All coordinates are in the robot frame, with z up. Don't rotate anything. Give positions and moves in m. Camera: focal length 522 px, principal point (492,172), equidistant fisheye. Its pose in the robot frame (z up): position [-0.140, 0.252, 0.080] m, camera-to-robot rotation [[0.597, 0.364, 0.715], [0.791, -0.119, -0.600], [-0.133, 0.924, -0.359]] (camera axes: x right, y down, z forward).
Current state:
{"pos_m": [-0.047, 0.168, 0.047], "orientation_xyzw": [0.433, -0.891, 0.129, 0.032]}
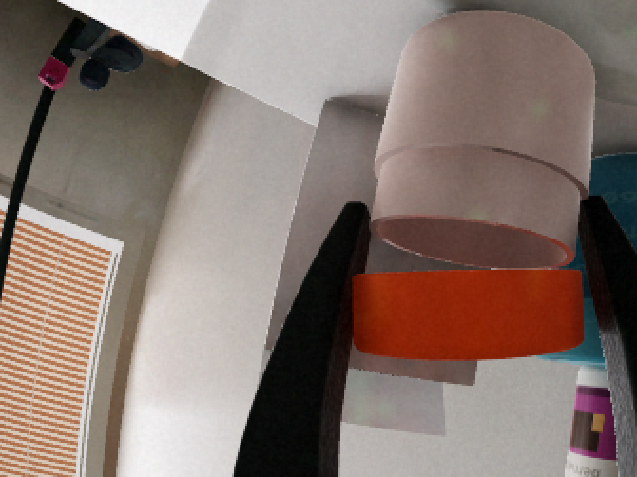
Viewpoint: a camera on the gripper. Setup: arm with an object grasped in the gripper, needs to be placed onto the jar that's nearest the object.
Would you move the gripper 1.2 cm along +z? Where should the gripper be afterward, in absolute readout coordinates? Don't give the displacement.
[-0.047, 0.168, 0.059]
